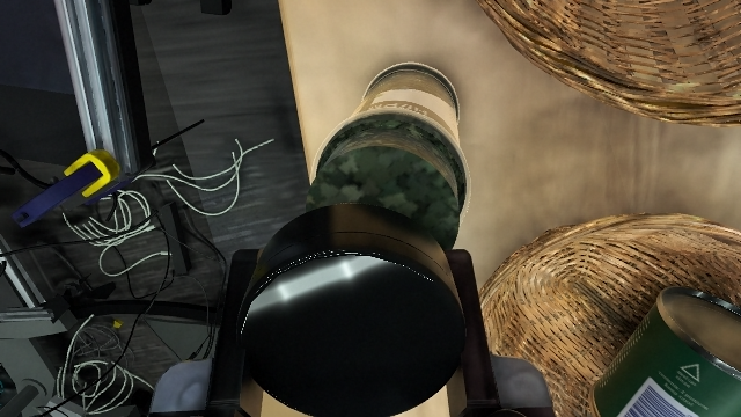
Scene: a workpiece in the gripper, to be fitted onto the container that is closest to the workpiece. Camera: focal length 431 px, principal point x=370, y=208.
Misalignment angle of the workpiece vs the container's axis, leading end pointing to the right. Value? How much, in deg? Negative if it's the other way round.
-9

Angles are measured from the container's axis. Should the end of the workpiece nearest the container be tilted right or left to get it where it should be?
right

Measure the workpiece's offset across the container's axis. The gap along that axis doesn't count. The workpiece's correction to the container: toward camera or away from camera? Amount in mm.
Toward camera, 14.3 mm.

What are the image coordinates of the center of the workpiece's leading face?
x=353, y=290

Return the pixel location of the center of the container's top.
x=380, y=220

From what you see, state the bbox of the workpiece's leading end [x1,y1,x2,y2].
[255, 202, 451, 361]

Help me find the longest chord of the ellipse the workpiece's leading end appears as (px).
196 px

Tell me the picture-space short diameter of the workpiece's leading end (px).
159 px

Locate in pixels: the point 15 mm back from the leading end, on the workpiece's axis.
x=352, y=331

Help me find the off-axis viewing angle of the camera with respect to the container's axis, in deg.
29°

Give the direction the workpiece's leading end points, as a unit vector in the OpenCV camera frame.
[-0.01, -0.45, 0.90]

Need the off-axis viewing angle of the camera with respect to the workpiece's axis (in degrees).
37°

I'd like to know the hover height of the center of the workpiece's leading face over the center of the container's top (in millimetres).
13.5 mm

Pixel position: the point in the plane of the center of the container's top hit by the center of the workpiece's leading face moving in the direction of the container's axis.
x=362, y=261

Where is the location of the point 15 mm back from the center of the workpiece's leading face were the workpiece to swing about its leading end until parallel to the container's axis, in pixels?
x=341, y=331

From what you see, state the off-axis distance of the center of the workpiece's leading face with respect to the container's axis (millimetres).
14.4 mm
